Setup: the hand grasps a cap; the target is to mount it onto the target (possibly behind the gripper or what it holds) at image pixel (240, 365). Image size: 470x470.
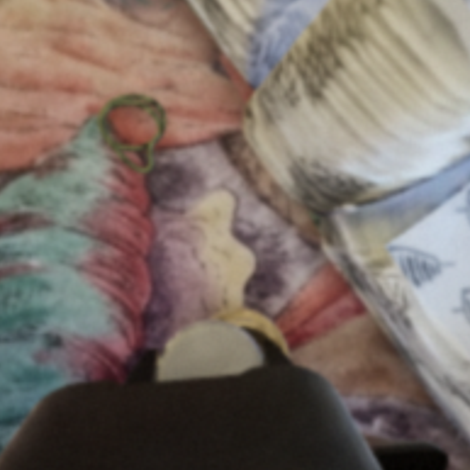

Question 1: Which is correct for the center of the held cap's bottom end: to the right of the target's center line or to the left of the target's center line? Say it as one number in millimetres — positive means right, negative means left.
-10.9

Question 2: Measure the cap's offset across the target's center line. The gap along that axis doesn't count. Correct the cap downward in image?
No

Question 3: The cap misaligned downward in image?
Yes
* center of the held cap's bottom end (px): x=211, y=372
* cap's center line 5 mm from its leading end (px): x=211, y=375
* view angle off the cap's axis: 16°
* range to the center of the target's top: 17.8 cm
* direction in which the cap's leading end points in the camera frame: [-0.06, -0.05, 1.00]

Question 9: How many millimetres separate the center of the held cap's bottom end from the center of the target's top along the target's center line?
Hard to tell from nearly end-on: about 0 to 10 mm. A look from the side would settle it.
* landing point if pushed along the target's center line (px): x=211, y=370
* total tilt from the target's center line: 1°
